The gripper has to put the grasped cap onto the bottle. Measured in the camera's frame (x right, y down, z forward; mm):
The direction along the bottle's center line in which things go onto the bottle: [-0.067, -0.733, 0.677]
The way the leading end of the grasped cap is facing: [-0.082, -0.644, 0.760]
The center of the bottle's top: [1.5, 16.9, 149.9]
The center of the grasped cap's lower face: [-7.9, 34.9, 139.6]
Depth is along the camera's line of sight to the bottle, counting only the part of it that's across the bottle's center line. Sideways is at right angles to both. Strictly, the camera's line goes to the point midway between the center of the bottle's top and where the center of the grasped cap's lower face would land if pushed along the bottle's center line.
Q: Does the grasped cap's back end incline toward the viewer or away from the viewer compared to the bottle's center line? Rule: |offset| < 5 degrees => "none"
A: toward

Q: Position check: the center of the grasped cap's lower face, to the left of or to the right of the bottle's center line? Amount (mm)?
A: left, 11 mm

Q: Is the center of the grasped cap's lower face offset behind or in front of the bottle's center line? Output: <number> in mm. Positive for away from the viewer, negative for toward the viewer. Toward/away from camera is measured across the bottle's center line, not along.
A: +4

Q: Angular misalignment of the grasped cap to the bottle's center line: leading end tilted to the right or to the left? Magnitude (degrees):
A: left, 1 degree
